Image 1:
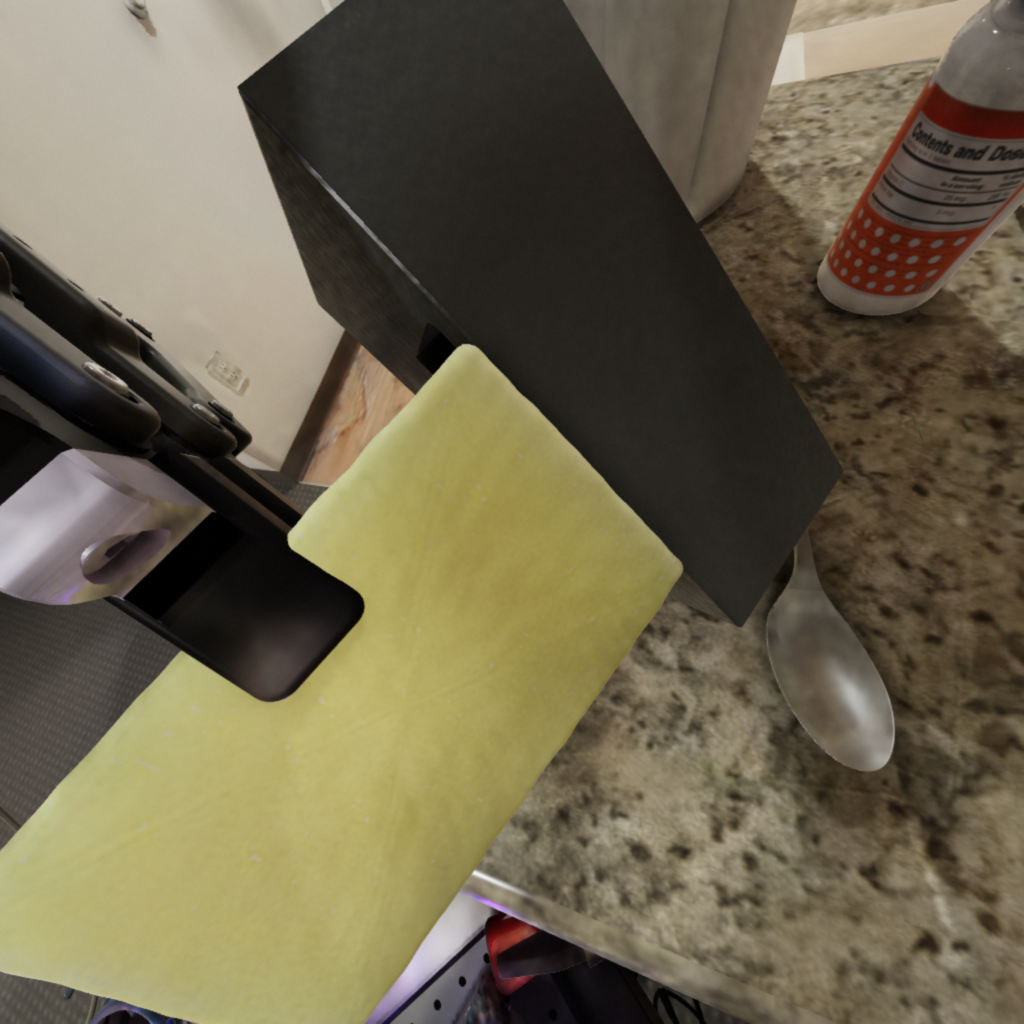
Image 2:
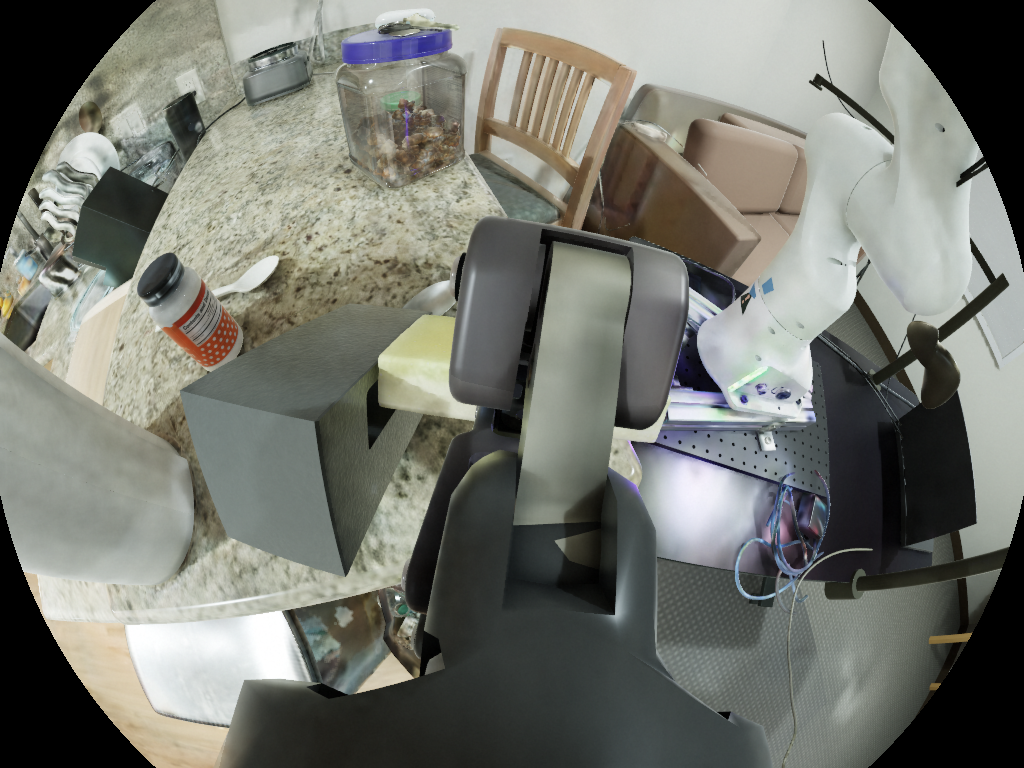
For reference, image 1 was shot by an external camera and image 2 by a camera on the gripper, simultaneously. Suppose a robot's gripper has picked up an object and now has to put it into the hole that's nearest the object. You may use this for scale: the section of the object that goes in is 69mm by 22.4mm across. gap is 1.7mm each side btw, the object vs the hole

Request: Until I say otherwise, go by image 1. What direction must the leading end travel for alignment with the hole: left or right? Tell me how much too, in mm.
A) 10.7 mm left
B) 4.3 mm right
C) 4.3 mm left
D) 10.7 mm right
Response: A
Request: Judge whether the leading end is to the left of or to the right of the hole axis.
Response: Right
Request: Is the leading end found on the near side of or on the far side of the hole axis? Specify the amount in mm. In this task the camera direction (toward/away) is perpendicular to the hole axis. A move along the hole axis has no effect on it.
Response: 11.2 mm to the near side
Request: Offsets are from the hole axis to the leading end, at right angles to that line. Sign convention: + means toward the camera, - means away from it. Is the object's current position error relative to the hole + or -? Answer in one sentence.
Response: The error is +.
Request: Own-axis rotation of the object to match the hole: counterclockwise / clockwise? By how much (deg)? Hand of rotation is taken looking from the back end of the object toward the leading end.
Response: 2° clockwise
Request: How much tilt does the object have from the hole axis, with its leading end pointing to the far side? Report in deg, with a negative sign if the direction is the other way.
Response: 0
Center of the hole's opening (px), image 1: [529, 450]
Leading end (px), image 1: [571, 466]
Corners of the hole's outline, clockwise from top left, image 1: [427, 318], [643, 542], [589, 528], [415, 357]
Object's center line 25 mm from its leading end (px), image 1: [503, 551]
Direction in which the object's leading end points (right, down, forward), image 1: [0.63, -0.77, 0.15]
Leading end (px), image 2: [401, 352]
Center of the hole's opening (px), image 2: [395, 385]
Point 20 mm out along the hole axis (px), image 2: [437, 391]
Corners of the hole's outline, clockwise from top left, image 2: [417, 338], [414, 381], [369, 451], [366, 391]
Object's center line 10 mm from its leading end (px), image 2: [421, 355]
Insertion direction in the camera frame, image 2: [-0.99, -0.14, -0.04]
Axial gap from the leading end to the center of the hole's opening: 0.2 mm
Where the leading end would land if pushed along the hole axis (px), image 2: [400, 352]
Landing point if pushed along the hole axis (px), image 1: [572, 466]
